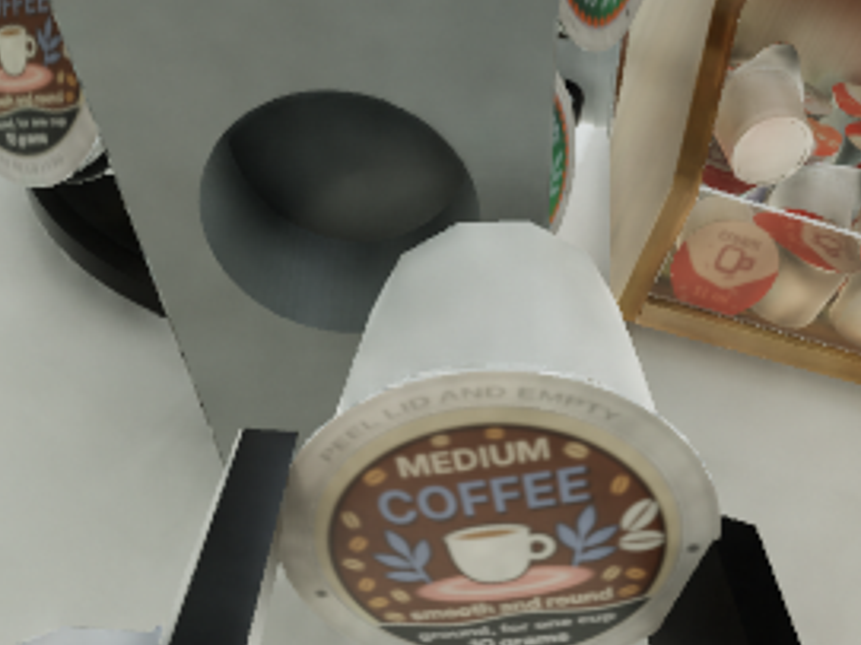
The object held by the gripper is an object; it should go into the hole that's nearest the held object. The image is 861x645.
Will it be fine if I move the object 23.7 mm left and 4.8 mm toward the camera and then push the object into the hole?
Not yet. Tilt the object's rear end 4° right and 7° away from the camera, pivoting on its leading end. Then make that move, and push it straight in.
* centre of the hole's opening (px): (343, 226)
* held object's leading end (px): (495, 329)
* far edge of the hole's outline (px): (351, 332)
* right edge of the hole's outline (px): (480, 229)
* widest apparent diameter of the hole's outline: 285 px
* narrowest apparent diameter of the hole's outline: 238 px
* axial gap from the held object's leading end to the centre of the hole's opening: 19.1 mm
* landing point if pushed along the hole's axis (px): (488, 254)
